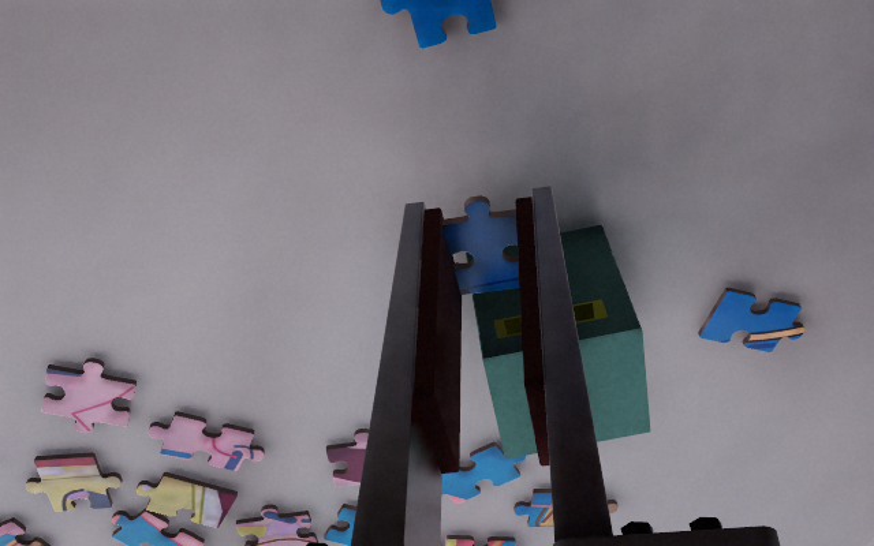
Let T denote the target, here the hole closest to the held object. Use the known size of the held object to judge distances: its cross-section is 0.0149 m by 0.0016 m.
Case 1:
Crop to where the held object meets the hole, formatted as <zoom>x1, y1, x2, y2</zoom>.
<zoom>260, 60, 600, 400</zoom>
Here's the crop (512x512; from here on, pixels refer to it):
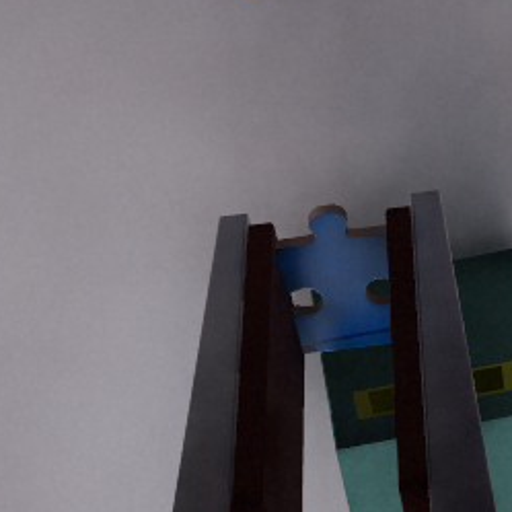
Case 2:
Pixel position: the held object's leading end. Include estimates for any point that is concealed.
[355, 343]
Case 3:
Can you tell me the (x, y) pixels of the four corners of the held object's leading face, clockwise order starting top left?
[298, 346], [412, 331], [413, 340], [298, 355]
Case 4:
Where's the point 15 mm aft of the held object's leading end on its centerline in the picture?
[338, 266]
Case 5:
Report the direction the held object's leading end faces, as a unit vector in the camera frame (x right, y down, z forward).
[0.19, 0.64, 0.75]
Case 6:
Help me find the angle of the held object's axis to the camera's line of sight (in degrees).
40.0
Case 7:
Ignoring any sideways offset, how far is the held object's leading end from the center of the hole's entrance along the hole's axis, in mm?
8.0 mm
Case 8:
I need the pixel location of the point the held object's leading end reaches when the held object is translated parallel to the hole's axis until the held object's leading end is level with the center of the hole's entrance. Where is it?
[364, 389]
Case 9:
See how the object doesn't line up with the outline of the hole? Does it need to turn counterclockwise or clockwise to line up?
counterclockwise
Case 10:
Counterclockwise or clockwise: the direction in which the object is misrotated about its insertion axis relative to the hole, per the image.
clockwise
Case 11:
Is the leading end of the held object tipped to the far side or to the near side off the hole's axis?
far side
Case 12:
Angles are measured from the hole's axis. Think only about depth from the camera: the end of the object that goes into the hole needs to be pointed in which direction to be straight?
Toward the camera
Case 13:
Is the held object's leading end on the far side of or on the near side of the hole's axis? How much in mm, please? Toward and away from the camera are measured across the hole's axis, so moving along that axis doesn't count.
2.6 mm to the far side
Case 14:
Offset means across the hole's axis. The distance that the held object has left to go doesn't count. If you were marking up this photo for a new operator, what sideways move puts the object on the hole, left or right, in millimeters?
Right, 9.4 mm
